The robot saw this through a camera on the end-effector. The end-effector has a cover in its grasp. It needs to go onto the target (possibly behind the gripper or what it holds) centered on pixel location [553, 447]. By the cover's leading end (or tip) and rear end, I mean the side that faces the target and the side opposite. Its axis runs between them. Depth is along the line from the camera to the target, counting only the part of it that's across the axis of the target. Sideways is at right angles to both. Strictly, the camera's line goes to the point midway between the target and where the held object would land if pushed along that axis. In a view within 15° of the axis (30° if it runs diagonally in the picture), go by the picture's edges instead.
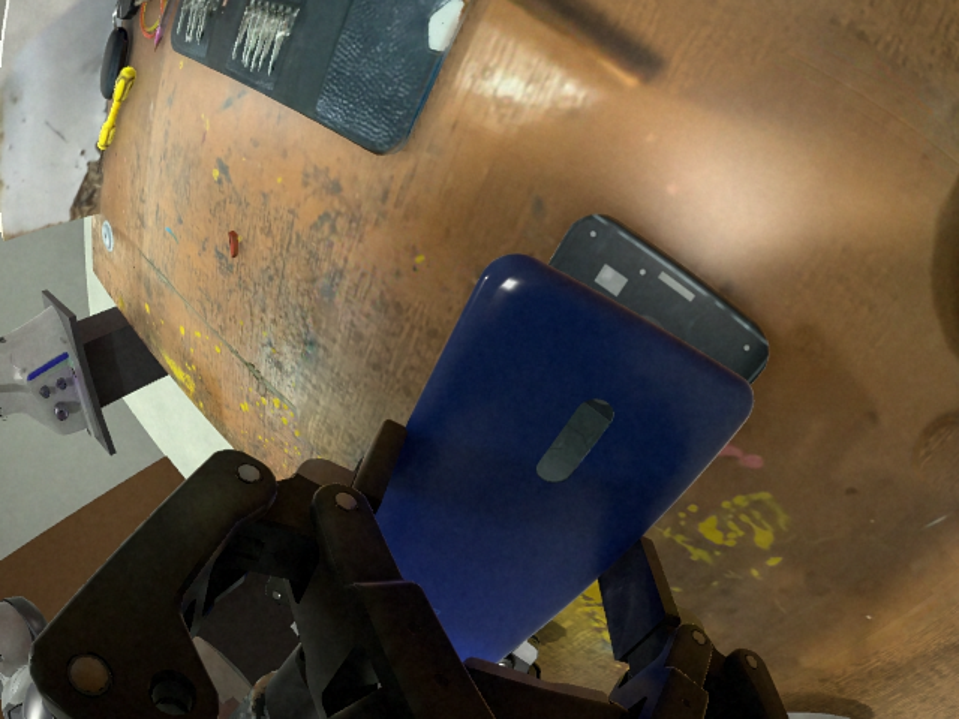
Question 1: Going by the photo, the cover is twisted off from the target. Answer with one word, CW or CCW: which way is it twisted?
CCW
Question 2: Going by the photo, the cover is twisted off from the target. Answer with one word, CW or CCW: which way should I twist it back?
CW
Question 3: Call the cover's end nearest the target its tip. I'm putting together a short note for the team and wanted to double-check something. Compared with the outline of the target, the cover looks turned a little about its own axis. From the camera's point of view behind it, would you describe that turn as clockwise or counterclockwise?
Counterclockwise
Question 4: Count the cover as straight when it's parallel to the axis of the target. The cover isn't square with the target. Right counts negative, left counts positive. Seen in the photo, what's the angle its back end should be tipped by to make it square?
19°
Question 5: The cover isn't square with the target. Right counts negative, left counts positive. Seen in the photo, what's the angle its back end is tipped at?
-19°
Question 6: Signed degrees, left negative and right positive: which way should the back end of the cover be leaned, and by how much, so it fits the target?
-19°
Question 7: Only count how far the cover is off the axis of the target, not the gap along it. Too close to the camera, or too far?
Too far.
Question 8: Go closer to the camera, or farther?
Closer.
